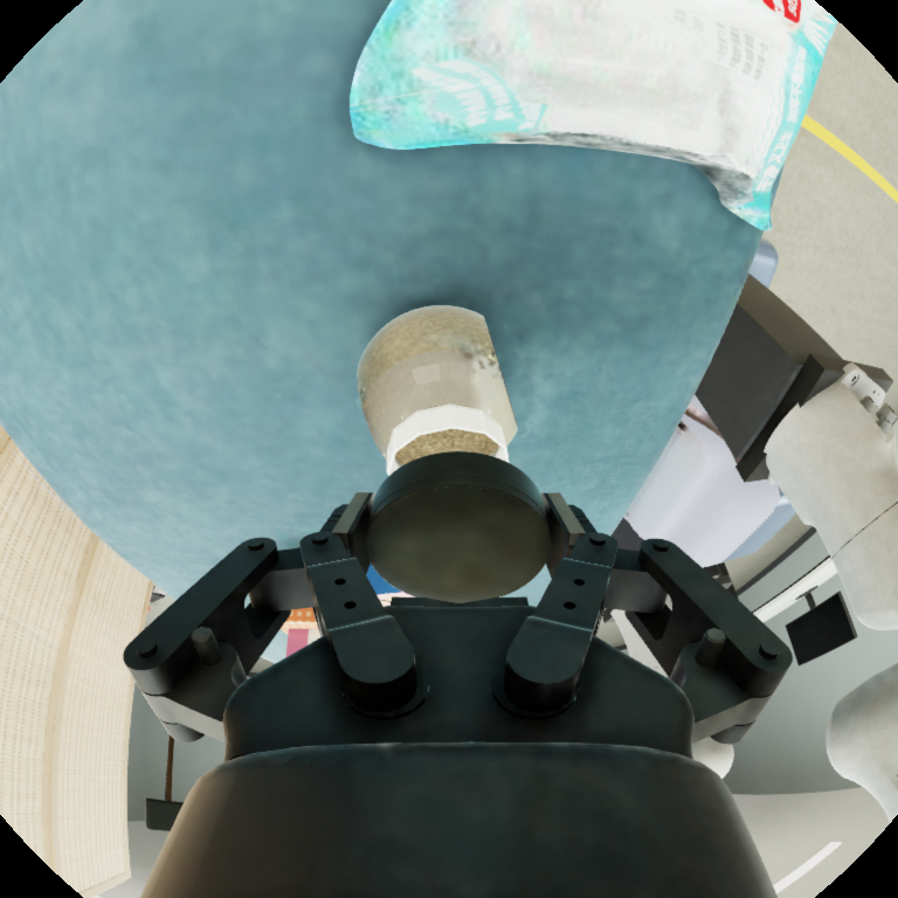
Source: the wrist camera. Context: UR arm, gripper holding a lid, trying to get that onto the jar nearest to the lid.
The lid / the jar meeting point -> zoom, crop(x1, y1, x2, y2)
crop(260, 240, 630, 610)
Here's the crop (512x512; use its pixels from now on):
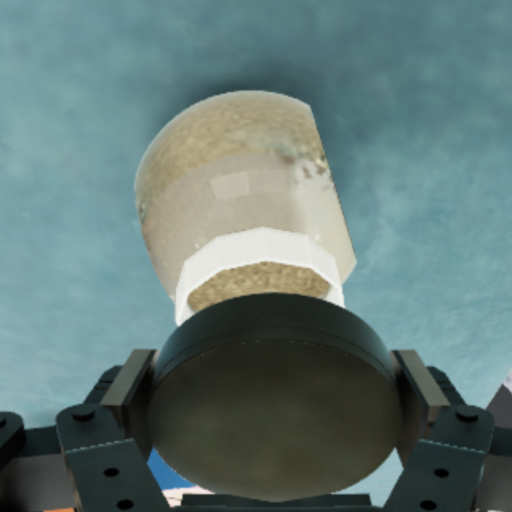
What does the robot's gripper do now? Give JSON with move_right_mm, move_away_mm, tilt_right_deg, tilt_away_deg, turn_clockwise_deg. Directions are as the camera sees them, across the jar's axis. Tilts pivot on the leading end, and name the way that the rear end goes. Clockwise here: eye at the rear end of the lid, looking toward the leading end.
{"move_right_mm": -1.3, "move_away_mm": 17.9, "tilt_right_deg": 5, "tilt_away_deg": 13, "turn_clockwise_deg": 0}
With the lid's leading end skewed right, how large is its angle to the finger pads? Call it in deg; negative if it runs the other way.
0.2
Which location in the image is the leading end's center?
[274, 388]
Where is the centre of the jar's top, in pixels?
[261, 318]
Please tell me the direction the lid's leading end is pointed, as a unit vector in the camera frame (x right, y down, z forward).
[0.02, -0.58, 0.81]
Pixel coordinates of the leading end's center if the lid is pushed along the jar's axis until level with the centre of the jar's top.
[262, 283]
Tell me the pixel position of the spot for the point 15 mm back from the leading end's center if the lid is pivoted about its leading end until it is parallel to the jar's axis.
[280, 437]
